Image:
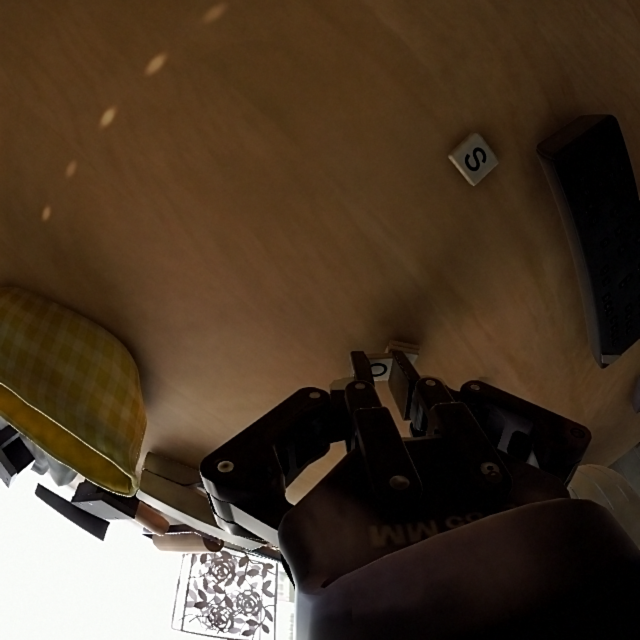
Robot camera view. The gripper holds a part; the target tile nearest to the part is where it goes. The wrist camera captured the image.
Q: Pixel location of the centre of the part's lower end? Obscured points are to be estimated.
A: (375, 364)
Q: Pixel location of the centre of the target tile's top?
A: (398, 364)
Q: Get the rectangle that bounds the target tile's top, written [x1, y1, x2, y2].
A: [377, 348, 420, 378]
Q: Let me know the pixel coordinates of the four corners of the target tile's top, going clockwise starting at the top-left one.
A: (390, 348), (420, 354), (407, 378), (377, 373)
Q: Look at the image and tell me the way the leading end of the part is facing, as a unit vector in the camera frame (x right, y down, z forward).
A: [-0.02, -0.63, 0.78]
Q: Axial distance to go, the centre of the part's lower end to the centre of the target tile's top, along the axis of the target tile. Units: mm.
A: 2.7 mm
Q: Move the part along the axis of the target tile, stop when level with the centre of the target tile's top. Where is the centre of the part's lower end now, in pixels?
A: (374, 361)
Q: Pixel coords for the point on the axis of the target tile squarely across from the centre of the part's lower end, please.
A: (399, 367)
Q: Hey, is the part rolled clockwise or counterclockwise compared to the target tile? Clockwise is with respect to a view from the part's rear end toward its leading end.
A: counterclockwise
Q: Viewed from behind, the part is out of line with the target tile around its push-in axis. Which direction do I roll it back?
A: Clockwise
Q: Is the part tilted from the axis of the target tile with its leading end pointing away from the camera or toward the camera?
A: toward
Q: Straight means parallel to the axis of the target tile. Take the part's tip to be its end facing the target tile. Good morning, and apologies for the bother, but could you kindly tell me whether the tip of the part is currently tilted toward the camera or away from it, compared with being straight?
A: Toward
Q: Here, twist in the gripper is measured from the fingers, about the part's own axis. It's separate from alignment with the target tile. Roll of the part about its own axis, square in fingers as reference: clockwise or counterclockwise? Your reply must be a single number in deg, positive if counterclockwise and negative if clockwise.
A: -1
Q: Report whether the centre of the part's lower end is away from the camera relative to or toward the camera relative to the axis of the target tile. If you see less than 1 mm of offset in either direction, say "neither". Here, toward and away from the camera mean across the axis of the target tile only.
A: toward
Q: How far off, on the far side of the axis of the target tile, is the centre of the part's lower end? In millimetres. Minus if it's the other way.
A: -7.2
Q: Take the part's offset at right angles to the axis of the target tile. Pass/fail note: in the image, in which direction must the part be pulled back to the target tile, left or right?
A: Right
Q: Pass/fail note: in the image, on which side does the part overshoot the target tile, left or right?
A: Left
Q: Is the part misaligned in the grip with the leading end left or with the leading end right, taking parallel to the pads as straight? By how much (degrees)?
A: Hard to tell from this view: somewhere between 17° left and 15° right. I'd look again from closer, or from another side.
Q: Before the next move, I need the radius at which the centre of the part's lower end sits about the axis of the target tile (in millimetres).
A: 14.5 mm
